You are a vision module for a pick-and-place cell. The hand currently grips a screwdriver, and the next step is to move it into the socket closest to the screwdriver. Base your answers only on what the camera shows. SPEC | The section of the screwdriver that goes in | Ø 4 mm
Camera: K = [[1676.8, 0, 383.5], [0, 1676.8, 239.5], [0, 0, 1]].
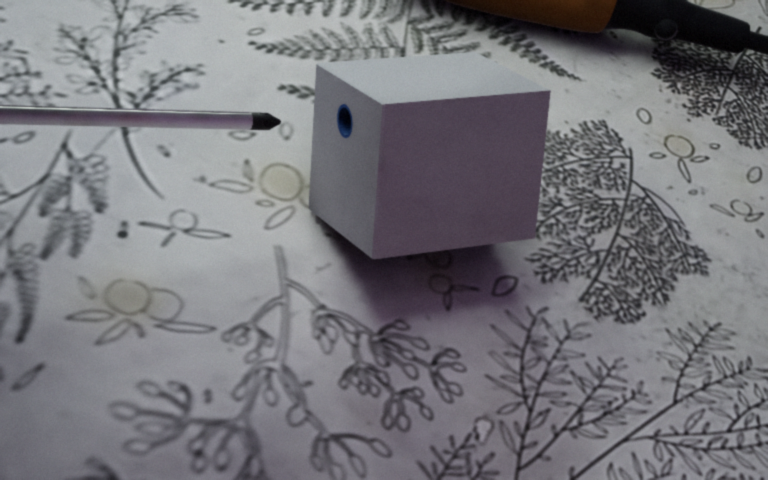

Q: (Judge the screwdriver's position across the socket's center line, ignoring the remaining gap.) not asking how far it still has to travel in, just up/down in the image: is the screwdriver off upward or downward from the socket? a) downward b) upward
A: b
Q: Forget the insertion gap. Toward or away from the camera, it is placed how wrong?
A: Too much toward the camera
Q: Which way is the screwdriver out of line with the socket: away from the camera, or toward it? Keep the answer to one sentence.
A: It is out of line toward the camera.
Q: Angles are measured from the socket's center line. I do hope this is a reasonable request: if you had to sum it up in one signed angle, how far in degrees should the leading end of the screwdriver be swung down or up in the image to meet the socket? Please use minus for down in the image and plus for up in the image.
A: +6°
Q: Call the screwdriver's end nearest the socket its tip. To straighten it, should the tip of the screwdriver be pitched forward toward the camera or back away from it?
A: The tip should be pitched forward toward the camera.
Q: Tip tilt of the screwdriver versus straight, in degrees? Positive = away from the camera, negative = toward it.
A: +5°
